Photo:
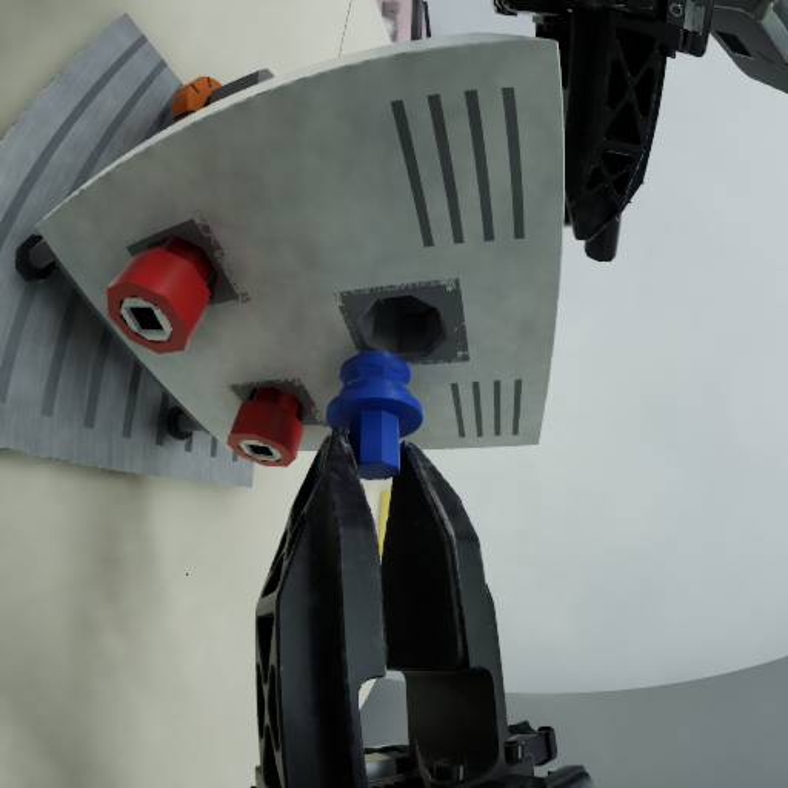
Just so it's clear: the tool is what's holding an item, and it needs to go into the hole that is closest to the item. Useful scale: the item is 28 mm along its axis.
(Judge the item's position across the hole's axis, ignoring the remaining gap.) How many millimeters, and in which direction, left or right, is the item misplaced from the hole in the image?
5 mm, left
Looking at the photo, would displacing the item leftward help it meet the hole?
No
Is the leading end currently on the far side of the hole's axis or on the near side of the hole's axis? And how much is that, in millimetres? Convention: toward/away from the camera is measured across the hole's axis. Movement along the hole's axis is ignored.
11 mm to the far side
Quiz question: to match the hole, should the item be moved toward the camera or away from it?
Toward it
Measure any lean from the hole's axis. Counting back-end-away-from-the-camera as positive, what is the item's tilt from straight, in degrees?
4 degrees
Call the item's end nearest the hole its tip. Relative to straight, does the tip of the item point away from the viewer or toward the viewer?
toward
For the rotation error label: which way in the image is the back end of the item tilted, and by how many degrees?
Right, 7°
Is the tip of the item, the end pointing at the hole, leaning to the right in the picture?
No
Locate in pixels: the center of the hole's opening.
(403, 327)
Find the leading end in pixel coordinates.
(374, 367)
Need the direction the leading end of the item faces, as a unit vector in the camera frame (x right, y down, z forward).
[-0.02, -0.85, 0.52]
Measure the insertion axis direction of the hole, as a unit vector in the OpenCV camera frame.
[0.10, -0.80, 0.59]
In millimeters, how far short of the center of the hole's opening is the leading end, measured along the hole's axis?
4 mm
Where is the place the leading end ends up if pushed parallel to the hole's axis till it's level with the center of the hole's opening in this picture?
(377, 354)
